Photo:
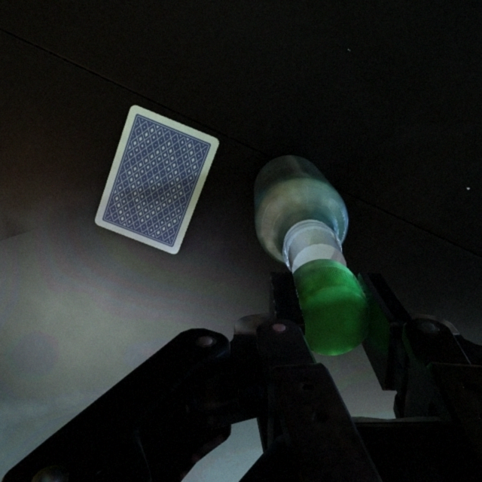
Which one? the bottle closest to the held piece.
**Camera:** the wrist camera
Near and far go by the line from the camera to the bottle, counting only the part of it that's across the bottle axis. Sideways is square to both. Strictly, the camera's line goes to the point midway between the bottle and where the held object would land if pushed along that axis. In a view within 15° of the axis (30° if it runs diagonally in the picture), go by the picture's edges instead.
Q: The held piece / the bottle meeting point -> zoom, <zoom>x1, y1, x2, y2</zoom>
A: <zoom>270, 210, 400, 340</zoom>
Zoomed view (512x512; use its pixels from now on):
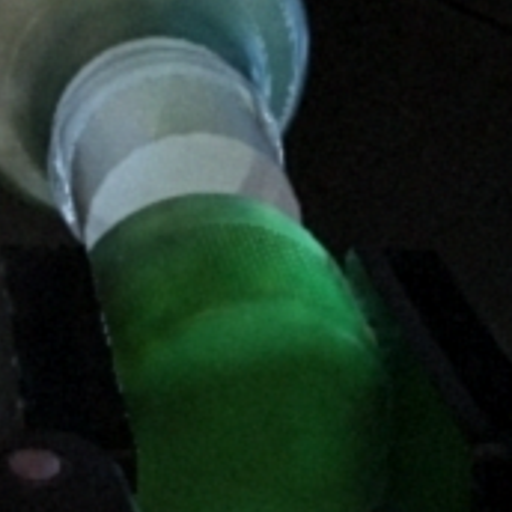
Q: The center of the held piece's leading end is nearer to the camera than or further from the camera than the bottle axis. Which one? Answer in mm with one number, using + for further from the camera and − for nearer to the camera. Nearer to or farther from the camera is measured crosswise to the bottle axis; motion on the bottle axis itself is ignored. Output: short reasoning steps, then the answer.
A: Leading end at x=201, y=321, bottle at x=192, y=236
Gap along the axis ≈ 14.0 mm
Pushed straight on, it lands at x=181, y=264
Its miss has a component of 23.3 px further from the camera
Scale that way ≈ 9.7 px/mm
Offset = 23.3 / 9.7 = 2.4 mm
=> 2.4
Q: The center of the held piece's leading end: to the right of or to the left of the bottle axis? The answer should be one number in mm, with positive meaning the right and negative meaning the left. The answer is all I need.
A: -1.9
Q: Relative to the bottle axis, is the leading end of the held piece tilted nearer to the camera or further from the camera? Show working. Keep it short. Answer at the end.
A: If it were straight, the held piece would be seen about 24° from end-on
It's seen about 27° from end-on
Its back end leans 27 - 24 = 3° further from the camera, so its leading end points nearer to the camera
=> nearer
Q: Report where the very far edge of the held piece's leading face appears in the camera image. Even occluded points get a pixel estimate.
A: x=242, y=437
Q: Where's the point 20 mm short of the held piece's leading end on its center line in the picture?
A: x=241, y=428
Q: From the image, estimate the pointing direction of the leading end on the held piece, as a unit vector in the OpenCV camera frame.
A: [-0.01, -0.33, 0.94]
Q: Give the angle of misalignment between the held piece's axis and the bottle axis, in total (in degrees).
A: 3°
